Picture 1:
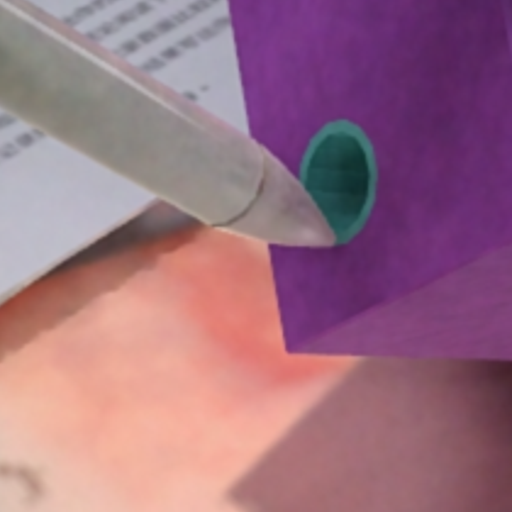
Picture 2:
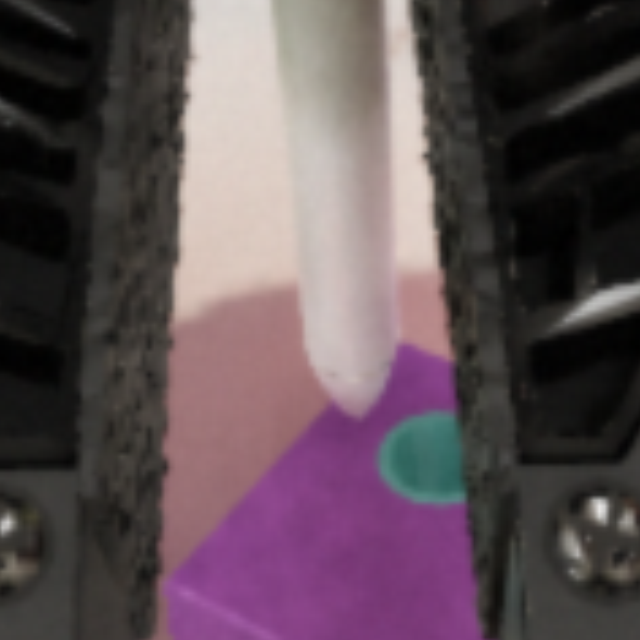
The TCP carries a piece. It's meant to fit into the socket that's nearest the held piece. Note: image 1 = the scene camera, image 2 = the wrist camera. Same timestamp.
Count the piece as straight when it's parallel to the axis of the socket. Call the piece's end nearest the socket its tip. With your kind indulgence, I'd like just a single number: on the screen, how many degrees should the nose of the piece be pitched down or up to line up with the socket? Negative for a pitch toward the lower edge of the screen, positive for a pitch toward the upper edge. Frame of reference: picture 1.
+18°
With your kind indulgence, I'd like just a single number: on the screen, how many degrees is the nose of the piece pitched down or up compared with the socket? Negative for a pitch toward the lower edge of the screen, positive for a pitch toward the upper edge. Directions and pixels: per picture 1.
-18°
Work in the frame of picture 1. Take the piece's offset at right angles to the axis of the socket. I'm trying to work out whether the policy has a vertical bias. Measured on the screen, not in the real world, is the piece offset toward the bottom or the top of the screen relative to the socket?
Bottom
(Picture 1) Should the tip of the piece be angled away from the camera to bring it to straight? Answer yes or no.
no
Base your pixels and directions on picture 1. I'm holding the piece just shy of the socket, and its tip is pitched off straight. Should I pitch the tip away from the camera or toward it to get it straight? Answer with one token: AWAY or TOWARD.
TOWARD
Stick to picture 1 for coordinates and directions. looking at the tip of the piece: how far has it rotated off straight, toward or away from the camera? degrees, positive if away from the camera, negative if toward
+10°
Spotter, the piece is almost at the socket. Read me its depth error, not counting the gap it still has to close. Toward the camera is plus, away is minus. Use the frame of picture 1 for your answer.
+6.6 mm
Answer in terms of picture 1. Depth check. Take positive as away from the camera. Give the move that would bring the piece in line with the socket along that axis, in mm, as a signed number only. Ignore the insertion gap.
+6.6
